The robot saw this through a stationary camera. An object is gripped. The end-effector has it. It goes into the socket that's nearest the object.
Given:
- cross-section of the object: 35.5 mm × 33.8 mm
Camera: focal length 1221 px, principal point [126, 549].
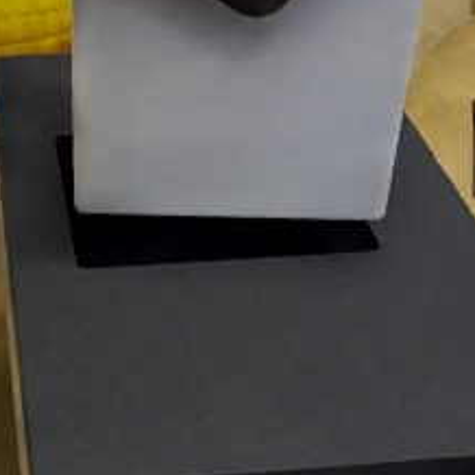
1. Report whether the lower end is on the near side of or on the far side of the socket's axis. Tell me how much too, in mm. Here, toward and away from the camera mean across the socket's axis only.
0 mm

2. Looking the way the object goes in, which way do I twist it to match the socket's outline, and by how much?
Counterclockwise, 8°

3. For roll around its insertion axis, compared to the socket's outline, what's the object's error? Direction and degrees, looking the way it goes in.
Clockwise 8°

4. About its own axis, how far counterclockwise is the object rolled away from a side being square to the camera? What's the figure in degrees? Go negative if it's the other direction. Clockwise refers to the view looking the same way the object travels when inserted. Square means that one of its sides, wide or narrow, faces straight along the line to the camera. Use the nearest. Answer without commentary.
4

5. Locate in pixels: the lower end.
[223, 152]

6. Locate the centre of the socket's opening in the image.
[207, 189]

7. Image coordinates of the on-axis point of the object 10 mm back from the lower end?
[229, 72]

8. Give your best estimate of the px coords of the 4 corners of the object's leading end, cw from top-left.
[86, 91], [351, 98], [385, 223], [73, 216]

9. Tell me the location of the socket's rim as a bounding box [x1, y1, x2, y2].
[53, 122, 382, 269]

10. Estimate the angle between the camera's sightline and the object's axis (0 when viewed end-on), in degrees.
65

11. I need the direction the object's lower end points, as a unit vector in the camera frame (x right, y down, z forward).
[-0.02, 0.72, 0.69]

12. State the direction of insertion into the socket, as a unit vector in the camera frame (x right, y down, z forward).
[0.00, 0.72, 0.69]

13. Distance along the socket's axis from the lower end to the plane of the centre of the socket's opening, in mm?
5 mm

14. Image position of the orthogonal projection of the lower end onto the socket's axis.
[209, 151]

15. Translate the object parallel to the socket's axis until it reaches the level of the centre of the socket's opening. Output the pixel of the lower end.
[221, 190]
